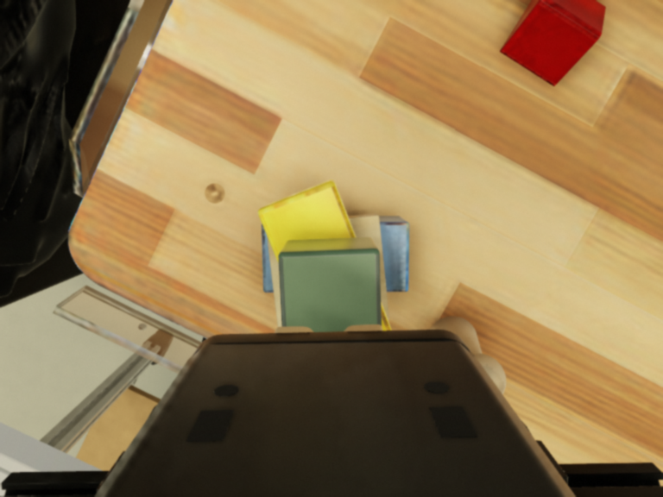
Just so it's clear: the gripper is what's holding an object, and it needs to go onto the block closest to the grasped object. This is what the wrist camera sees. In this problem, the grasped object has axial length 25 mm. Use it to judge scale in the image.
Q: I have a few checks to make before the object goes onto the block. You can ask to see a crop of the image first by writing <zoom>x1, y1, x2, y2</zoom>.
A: <zoom>220, 180, 470, 430</zoom>
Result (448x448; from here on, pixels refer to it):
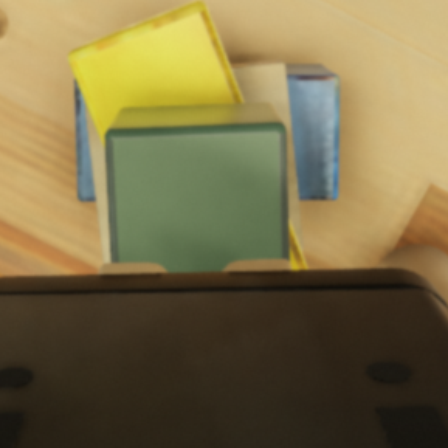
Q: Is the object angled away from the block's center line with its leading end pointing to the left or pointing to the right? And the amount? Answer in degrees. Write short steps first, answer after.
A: Leading end at (197, 341)
10 mm back along its center line: (197, 387)
If it were straight, that would be at (196, 371)
The difference has a component of 0.8 px to the right
At about 8.14 px/mm, that's 0.8 / 8.14 = 0.1 mm
Its rear end leans asin(0.1 / 10) = 1° that way, so its leading end points to the left
=> 1 deg left
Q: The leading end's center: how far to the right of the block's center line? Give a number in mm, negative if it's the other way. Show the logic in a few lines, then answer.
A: Leading end at (197, 341), block at (198, 214)
Gap along the axis ≈ 31.8 mm
Pushed straight on, it lands at (198, 272)
Its miss has a component of 0.3 px to the left
Scale that way ≈ 6.13 px/mm
Offset = 0.3 / 6.13 = 0.0 mm
=> 0.0
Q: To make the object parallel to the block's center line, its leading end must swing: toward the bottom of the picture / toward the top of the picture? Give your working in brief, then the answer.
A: Leading end at (197, 341)
10 mm back along its center line: (197, 387)
If it were straight, that would be at (196, 371)
The difference has a component of 17.6 px toward the bottom of the picture
At about 7.77 px/mm, that's 17.6 / 7.77 = 2.3 mm
Its rear end leans asin(2.3 / 10) = 13° that way, so its leading end points toward the top of the picture
=> down
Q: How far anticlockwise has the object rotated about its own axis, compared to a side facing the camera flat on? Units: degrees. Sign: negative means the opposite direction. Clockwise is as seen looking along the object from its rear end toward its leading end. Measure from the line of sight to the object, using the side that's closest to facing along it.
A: 1
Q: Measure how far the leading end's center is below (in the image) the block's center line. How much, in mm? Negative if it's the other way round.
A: 9.7
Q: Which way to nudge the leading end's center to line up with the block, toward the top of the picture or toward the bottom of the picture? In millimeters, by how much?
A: 9.7 mm up
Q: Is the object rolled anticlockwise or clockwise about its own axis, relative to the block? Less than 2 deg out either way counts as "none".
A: none
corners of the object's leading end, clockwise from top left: (98, 261), (291, 257), (289, 416), (108, 420)
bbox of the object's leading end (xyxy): [98, 257, 291, 420]
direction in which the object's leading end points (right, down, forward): [-0.01, -0.36, 0.93]
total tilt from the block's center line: 13 deg
